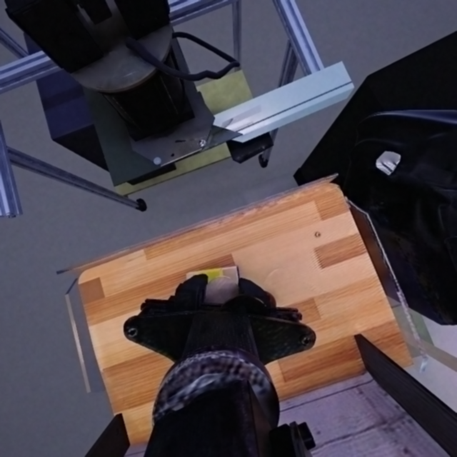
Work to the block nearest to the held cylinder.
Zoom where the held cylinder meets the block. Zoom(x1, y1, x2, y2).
zoom(160, 240, 280, 360)
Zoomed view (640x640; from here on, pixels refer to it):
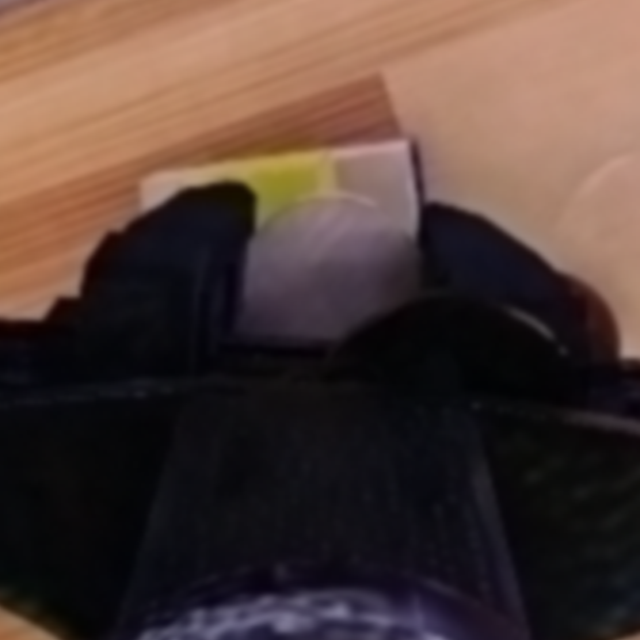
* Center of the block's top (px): [258, 247]
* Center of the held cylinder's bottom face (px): [329, 278]
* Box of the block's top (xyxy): [177, 161, 340, 334]
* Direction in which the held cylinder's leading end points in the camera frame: [-0.04, 0.20, 0.98]
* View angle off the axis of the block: 14°
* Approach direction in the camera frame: [0.07, 0.09, 0.99]
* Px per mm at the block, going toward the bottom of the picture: 5.3
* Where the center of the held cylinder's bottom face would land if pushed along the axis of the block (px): [341, 252]
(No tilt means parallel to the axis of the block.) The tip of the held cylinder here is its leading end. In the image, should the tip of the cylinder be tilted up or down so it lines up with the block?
up
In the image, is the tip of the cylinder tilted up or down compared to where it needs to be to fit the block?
down
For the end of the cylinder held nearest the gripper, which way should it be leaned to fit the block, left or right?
left
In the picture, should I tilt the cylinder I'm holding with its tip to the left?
No
